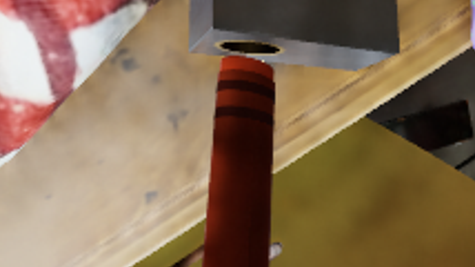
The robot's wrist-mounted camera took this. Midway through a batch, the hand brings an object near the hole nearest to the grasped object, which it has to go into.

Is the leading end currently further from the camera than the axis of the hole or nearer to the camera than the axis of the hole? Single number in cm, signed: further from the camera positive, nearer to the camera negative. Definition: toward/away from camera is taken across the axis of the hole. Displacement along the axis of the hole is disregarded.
-0.3

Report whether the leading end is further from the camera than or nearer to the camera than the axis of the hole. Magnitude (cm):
0.3 cm nearer

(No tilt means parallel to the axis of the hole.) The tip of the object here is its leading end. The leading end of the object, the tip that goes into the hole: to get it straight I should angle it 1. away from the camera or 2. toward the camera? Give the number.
2

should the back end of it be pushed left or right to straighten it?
right

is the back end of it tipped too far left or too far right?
left

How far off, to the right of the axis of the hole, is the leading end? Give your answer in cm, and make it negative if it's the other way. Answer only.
-0.1
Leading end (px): (247, 64)
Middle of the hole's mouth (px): (250, 48)
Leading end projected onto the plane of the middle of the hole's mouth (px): (247, 43)
